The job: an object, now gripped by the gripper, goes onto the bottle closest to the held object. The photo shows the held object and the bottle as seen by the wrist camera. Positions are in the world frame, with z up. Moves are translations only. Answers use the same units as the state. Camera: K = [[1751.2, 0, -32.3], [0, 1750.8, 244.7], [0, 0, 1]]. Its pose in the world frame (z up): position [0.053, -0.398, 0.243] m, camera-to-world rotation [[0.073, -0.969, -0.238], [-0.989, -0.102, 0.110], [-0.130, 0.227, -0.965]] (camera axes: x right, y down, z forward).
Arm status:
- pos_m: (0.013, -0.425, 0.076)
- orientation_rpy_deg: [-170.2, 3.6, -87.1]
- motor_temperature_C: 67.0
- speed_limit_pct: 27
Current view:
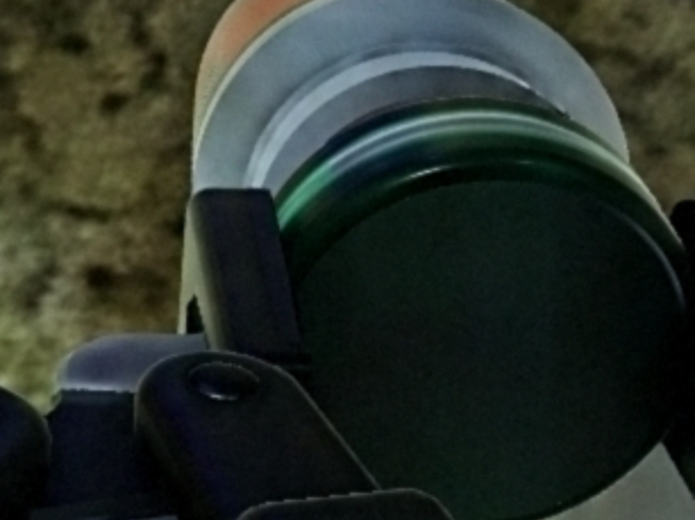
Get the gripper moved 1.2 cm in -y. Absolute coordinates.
(0.013, -0.437, 0.076)
